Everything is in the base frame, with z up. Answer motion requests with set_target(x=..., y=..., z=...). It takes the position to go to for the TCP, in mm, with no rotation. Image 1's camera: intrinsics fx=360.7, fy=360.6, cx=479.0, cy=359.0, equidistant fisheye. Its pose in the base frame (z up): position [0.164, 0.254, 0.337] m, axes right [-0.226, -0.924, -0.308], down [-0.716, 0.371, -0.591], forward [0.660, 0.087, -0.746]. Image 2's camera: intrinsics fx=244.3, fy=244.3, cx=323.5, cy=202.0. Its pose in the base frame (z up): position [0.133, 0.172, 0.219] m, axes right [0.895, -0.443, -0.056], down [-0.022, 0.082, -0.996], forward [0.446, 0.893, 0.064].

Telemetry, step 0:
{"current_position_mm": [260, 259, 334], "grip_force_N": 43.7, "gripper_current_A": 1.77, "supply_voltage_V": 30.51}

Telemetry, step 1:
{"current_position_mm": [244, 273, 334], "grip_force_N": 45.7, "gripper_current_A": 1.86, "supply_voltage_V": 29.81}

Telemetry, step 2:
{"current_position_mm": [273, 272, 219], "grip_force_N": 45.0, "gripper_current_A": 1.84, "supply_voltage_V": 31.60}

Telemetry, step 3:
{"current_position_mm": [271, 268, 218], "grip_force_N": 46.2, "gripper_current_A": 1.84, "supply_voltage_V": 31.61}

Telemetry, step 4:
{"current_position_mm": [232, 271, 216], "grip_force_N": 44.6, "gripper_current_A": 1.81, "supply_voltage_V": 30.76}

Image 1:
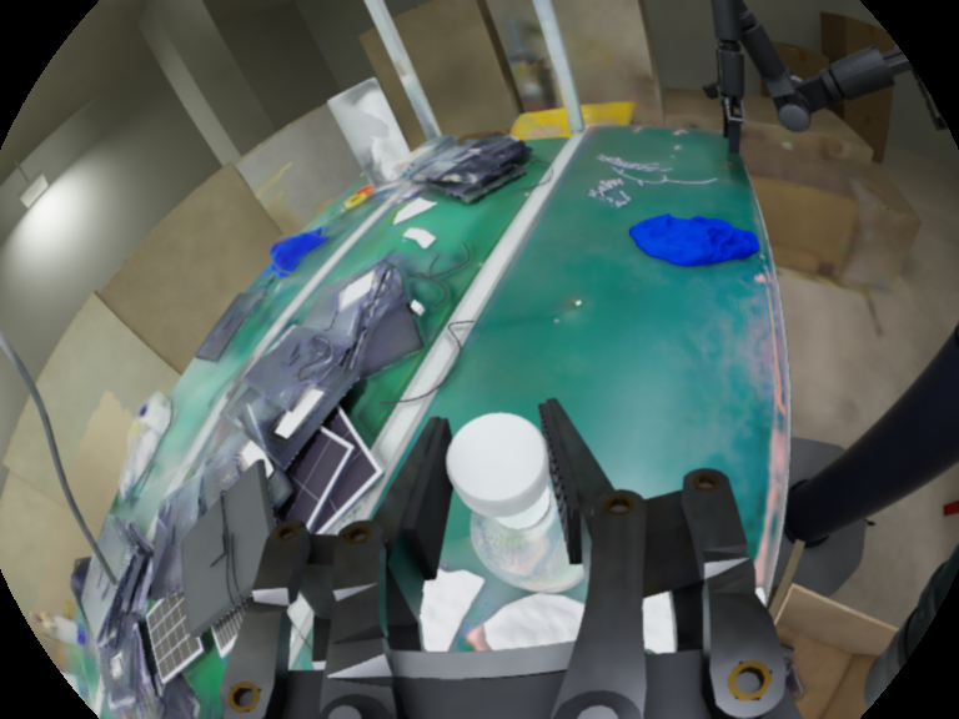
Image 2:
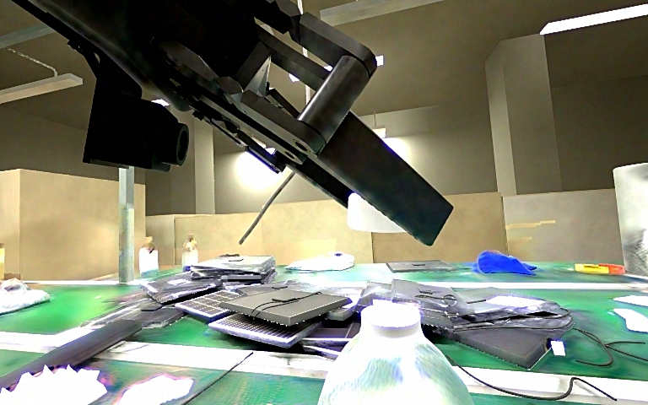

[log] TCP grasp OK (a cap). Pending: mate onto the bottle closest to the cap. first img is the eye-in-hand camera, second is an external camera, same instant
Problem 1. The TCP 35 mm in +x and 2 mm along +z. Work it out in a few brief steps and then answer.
Now at [232, 271, 216]
Move by [35, 0, 2]
x: 232 + 35 = 267
y: 271 + 0 = 271
z: 216 + 2 = 218
So: set_target(x=267, y=271, z=218)

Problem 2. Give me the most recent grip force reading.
44.6 N

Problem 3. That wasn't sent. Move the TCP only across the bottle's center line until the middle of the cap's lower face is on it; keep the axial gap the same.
set_target(x=235, y=274, z=216)

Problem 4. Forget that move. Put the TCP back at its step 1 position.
set_target(x=244, y=273, z=334)
